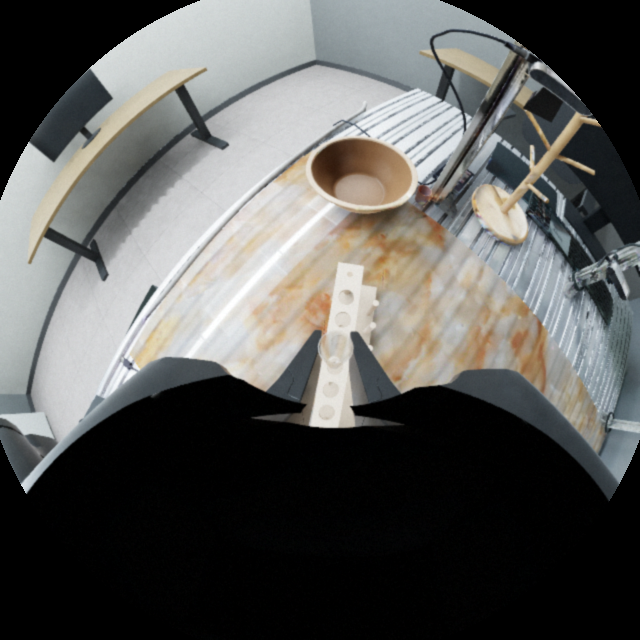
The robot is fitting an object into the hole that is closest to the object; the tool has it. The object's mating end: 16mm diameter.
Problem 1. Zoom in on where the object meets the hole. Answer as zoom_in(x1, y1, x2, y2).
zoom_in(270, 310, 370, 410)
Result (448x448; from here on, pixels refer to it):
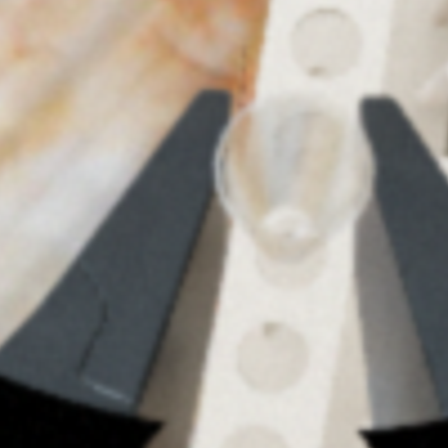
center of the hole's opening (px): (292, 254)
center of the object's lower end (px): (286, 235)
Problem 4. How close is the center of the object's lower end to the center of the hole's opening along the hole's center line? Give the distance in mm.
Hard to tell when looking along the axis: roughly 0 to 21 mm. A side view would settle it.
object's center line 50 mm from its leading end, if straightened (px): (284, 238)
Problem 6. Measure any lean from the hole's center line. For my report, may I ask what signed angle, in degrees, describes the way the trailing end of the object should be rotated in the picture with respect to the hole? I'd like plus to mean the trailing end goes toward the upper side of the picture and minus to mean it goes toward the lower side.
-3°
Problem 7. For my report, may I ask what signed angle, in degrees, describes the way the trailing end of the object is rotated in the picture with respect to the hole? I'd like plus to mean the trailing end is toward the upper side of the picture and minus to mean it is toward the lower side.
+3°
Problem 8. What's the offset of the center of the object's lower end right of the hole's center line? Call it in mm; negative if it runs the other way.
-2
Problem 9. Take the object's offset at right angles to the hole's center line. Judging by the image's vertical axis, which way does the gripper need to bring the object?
Down
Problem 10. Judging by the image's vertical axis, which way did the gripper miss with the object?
Up
